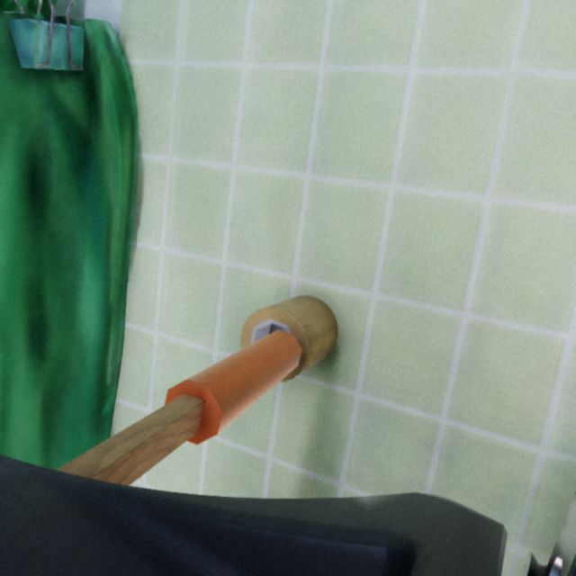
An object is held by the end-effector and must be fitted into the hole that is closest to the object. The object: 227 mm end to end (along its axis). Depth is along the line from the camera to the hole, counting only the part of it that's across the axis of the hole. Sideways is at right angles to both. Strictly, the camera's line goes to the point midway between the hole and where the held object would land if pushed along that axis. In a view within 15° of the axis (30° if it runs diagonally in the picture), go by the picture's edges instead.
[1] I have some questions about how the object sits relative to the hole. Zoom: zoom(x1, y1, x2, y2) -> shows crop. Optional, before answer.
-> zoom(140, 260, 360, 480)
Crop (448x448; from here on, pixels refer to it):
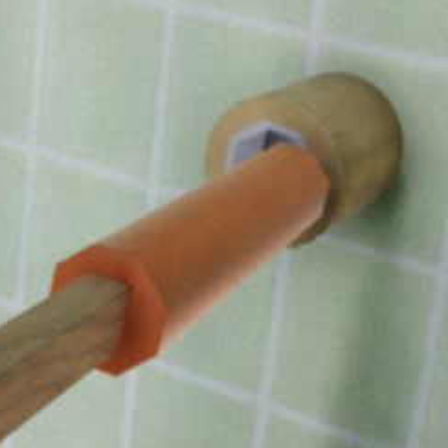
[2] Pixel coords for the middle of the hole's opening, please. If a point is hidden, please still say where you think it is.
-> (270, 173)
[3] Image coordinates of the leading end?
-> (287, 186)
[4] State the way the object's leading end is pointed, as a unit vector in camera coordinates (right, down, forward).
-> [0.30, -0.09, 0.95]
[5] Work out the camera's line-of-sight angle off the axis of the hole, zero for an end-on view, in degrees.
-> 31°
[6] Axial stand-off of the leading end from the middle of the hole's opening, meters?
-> 0.009 m
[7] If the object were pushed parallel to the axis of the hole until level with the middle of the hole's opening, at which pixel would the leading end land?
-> (308, 174)
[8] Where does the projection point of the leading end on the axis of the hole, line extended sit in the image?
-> (248, 185)
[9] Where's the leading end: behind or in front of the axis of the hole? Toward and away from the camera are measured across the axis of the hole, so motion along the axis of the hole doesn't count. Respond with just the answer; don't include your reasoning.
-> in front
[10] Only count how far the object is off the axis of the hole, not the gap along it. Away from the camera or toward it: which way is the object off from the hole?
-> toward
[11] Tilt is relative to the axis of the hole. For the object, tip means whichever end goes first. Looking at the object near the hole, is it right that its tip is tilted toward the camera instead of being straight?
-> No
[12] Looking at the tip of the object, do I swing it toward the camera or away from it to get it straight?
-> Toward
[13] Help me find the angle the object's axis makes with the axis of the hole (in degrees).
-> 9°
